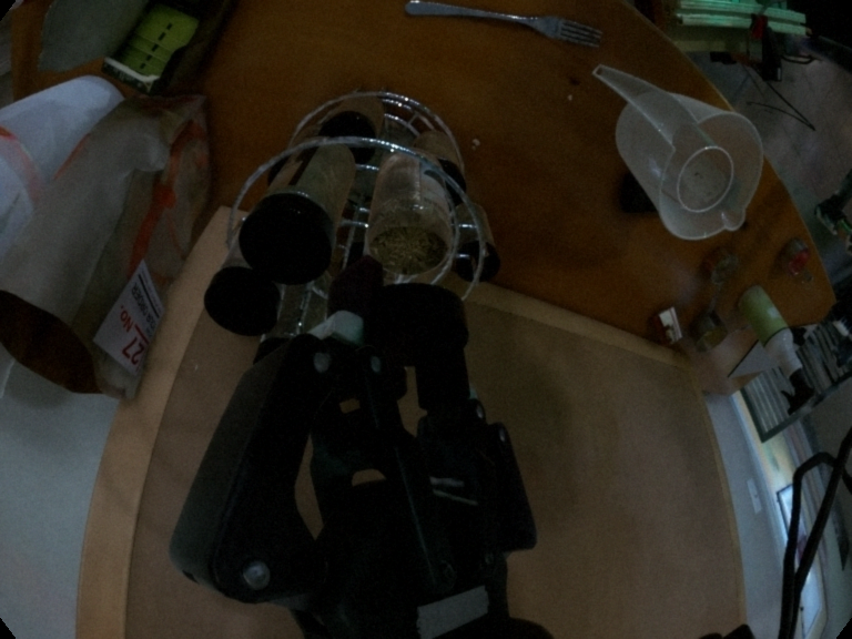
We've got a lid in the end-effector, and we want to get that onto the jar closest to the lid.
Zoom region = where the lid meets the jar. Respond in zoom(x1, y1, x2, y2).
zoom(290, 180, 520, 410)
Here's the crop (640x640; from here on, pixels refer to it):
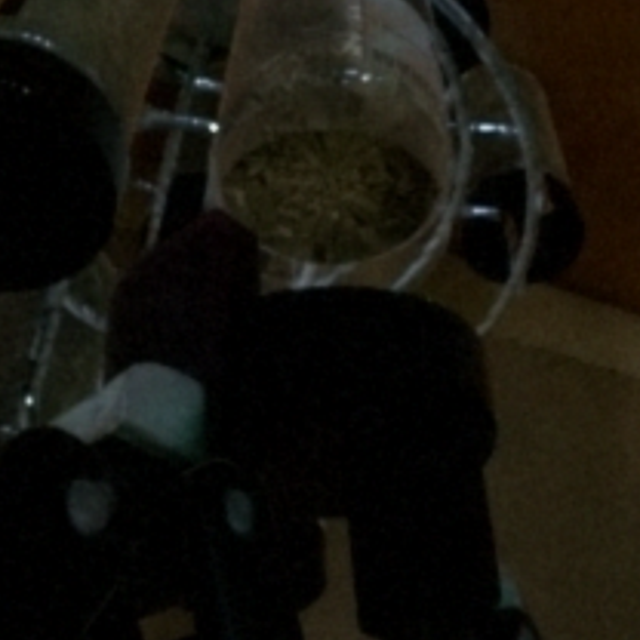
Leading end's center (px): (329, 378)
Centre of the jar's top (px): (330, 185)
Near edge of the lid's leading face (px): (332, 283)
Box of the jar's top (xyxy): [223, 94, 438, 264]
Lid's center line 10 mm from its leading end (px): (332, 442)
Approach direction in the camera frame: [-0.02, -0.75, 0.66]
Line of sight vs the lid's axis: 60 deg
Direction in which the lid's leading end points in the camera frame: [-0.07, -0.87, 0.49]
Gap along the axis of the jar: 44.8 mm
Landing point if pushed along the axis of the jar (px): (332, 184)
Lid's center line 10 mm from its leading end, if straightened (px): (328, 434)
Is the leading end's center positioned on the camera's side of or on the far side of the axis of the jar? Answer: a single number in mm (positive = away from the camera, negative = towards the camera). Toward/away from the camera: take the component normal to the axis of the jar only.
-0.1
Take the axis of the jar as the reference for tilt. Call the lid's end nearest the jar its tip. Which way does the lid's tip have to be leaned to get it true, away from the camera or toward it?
Away
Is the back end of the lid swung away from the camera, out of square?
Yes
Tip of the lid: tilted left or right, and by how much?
Left by 3°
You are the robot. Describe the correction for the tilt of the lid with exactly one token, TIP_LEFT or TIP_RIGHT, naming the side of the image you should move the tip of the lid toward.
TIP_RIGHT
